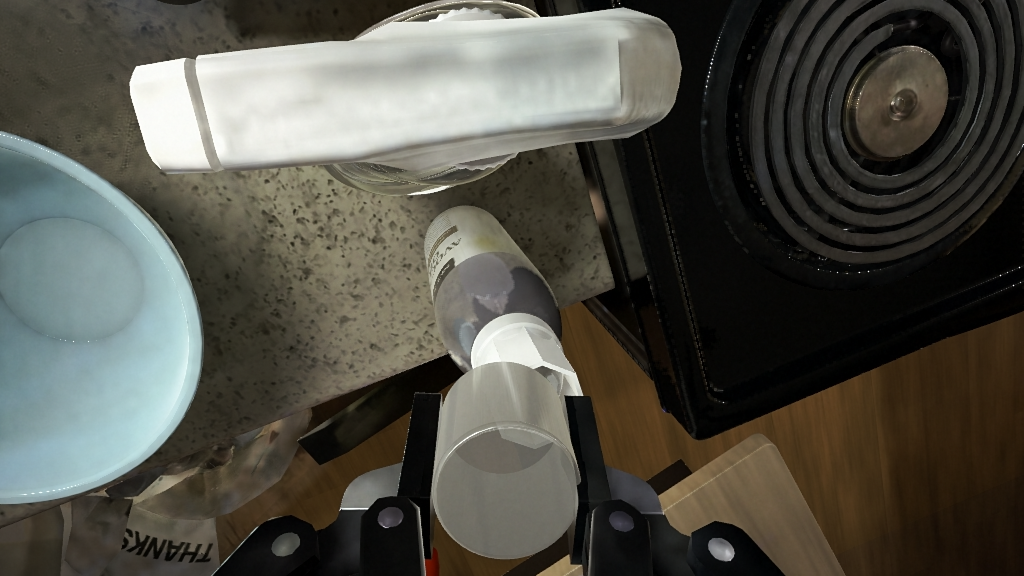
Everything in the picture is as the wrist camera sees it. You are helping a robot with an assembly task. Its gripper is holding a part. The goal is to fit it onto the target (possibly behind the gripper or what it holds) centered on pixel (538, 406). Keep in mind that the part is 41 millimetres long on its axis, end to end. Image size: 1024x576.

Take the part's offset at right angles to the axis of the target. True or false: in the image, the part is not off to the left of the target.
False

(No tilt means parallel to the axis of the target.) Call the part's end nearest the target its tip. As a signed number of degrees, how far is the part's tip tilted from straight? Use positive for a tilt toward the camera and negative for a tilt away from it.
-10°

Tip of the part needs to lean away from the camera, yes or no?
No

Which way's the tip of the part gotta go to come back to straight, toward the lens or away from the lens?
Toward

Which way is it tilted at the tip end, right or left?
right

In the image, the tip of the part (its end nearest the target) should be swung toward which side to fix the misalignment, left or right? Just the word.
left

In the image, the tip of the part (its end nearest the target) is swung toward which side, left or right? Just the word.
right
